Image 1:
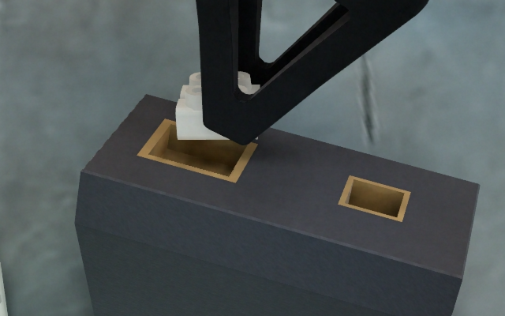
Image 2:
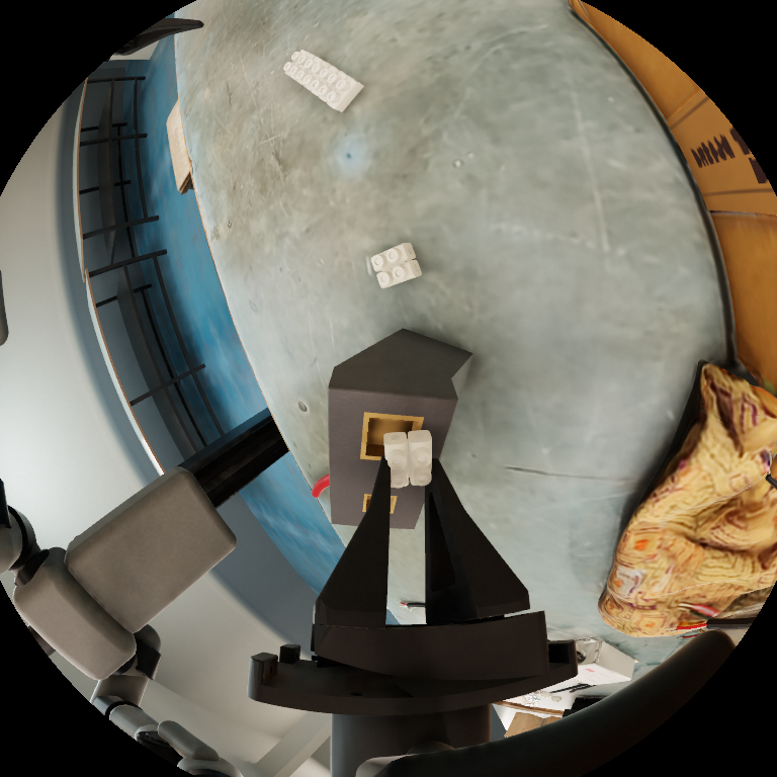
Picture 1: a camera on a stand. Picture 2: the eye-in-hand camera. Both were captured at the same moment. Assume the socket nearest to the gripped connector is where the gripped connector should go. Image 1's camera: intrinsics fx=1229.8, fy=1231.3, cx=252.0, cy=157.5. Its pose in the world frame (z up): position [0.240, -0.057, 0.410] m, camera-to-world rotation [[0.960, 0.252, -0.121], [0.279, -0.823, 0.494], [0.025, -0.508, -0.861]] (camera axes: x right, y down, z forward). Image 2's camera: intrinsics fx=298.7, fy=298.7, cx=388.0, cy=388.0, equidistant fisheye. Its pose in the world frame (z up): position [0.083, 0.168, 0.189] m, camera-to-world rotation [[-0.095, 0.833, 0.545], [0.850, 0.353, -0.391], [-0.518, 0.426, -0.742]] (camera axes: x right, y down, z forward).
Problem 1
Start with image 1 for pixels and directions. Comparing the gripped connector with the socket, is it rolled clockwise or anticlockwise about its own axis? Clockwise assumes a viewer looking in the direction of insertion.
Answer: anticlockwise

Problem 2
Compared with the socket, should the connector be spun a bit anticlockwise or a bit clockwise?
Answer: clockwise

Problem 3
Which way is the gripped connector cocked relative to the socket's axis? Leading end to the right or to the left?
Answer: right

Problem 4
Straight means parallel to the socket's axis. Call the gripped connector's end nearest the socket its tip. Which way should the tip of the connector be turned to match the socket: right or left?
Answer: Left

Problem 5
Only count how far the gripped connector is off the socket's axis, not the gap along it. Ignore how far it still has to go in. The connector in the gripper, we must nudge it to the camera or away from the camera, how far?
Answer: To the camera, 7.6 mm.
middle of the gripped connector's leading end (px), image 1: [220, 127]
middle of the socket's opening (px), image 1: [199, 149]
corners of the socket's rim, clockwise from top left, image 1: [170, 124], [247, 145], [228, 176], [148, 154]
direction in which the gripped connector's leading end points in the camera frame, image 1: [0.04, 0.90, 0.43]
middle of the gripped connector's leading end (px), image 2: [407, 452]
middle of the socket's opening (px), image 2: [390, 439]
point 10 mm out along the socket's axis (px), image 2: [390, 454]
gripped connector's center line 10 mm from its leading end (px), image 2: [409, 465]
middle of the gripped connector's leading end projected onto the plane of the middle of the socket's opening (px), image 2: [406, 446]
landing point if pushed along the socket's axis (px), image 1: [218, 140]

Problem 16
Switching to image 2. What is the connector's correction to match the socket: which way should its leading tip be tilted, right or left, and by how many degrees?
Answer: Right, 2 degrees
